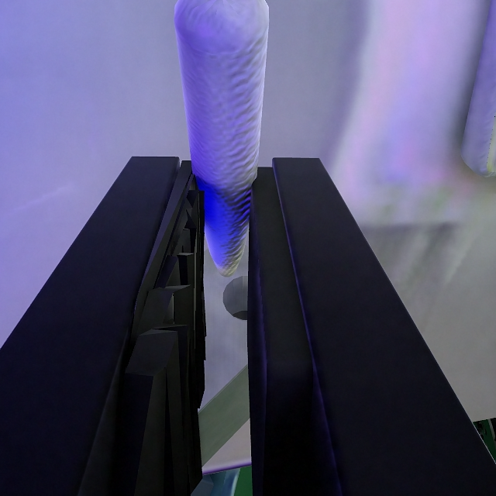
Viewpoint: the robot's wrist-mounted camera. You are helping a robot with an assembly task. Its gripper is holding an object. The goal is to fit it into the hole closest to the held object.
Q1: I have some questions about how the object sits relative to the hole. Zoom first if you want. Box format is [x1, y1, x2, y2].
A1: [70, 150, 320, 400]
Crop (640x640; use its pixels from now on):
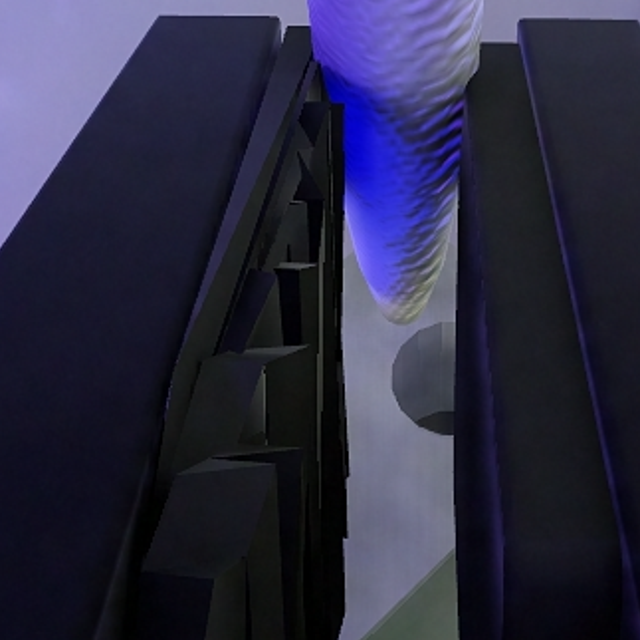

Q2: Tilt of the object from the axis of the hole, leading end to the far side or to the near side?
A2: Far side

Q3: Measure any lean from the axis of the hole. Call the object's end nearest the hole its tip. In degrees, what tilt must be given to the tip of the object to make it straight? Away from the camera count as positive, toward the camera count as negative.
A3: -7°

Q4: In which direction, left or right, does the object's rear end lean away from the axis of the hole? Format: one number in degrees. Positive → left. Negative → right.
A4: -1

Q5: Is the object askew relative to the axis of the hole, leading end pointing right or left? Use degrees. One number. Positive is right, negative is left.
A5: -1

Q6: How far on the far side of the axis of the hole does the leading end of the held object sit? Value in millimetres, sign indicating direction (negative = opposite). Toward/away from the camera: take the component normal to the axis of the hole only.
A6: 4

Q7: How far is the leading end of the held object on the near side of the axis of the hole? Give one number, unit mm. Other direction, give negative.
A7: -4

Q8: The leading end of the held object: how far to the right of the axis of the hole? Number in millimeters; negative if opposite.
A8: -4
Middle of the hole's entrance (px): (454, 377)
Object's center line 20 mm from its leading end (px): (400, 183)
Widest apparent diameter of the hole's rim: 127 px
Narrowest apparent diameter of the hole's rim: 113 px
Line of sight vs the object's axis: 21°
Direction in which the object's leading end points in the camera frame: [-0.03, 0.39, 0.92]
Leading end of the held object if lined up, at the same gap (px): (454, 353)
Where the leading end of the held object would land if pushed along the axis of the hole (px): (403, 331)
